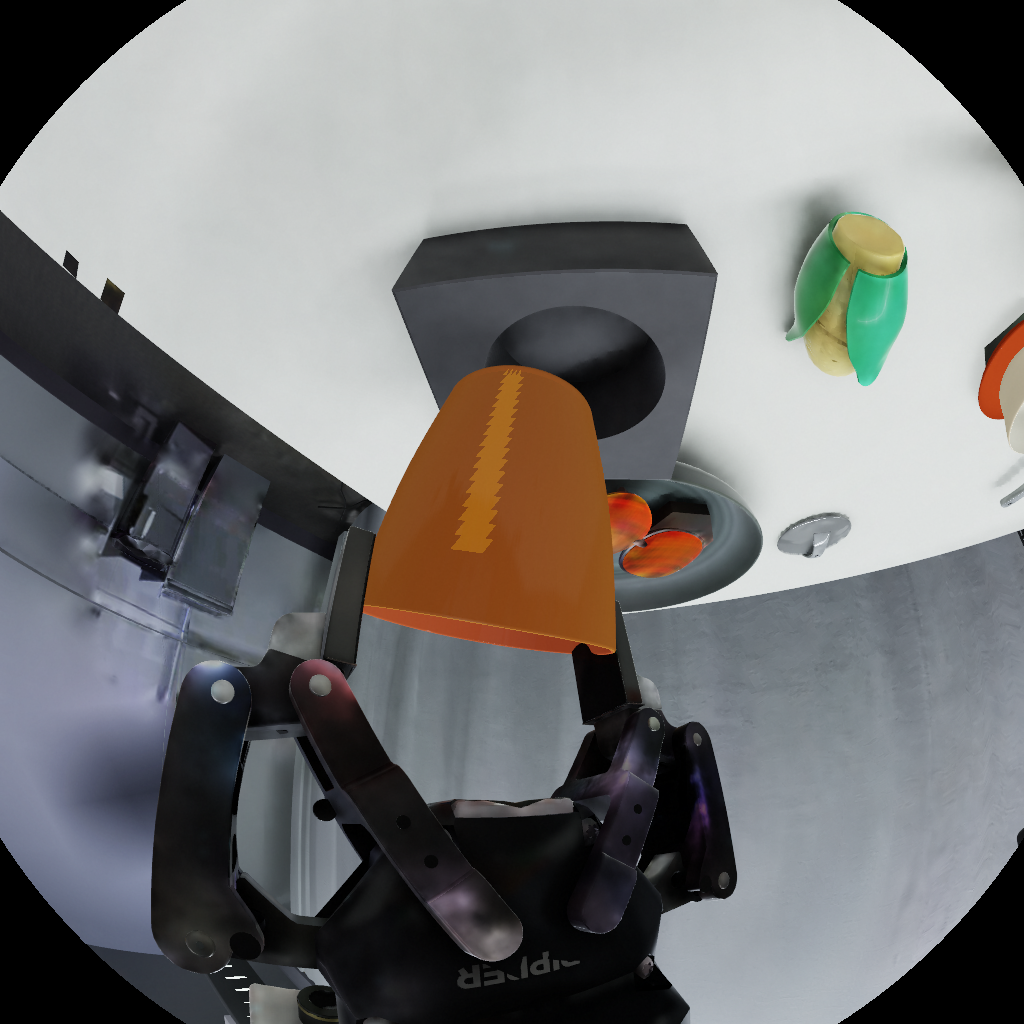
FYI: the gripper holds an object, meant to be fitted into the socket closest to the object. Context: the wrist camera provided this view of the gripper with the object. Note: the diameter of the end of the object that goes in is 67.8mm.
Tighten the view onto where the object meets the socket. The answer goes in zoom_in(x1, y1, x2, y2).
zoom_in(130, 140, 730, 740)
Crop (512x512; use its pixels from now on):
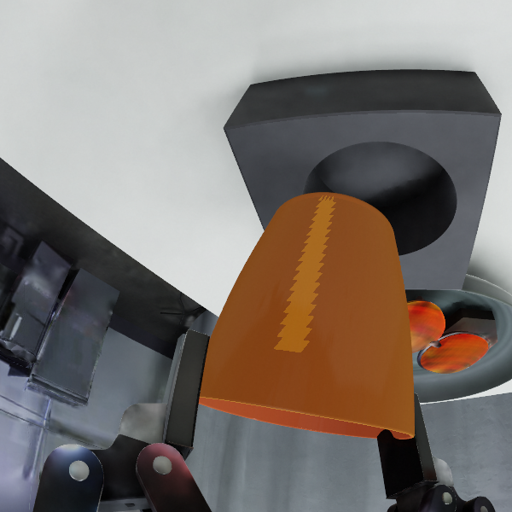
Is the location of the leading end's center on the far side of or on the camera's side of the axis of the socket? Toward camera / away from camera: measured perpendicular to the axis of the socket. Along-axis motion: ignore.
Far side
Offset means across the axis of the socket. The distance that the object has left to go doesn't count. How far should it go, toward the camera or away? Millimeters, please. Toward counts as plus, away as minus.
+2 mm
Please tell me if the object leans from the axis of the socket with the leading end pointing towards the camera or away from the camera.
Towards
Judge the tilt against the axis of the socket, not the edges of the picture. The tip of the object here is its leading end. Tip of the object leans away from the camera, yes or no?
No
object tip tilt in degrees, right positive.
4
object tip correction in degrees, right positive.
-4
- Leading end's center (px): (333, 230)
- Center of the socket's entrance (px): (379, 207)
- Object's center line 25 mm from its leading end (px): (324, 283)
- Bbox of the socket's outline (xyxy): [302, 141, 456, 257]
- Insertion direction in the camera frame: [0.09, -0.87, 0.49]
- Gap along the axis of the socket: 14 mm
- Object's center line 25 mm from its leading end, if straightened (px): (328, 278)
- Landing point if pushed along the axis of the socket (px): (335, 208)
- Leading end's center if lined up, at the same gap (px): (379, 230)
